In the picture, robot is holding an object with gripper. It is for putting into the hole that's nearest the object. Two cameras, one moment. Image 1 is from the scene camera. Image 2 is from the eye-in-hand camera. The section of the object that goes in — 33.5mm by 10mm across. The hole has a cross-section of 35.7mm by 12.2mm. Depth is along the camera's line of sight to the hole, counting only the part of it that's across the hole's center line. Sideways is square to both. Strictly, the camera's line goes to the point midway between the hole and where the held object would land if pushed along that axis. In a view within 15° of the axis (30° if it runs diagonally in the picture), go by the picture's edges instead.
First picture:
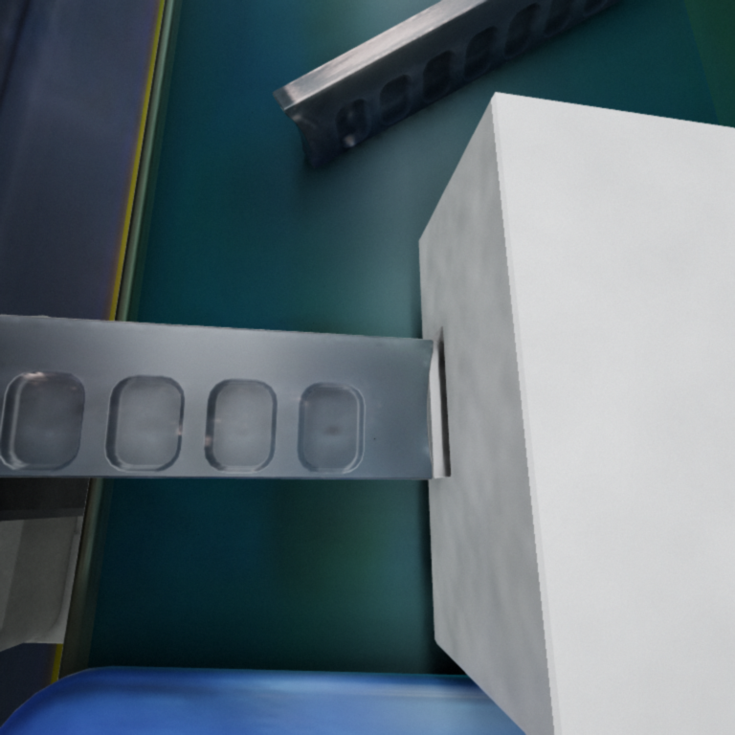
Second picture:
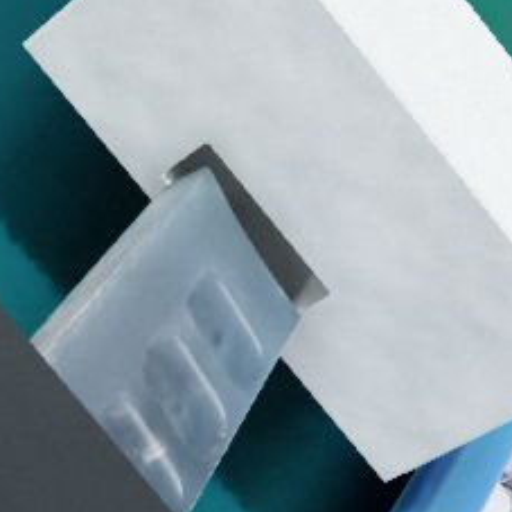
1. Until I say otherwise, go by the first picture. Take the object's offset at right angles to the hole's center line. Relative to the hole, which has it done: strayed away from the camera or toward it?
away

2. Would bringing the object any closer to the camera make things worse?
No

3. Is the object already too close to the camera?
No

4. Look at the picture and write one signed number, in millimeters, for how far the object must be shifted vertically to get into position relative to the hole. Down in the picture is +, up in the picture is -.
-1.7 mm

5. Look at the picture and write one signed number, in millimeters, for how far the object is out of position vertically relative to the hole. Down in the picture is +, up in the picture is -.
+1.7 mm
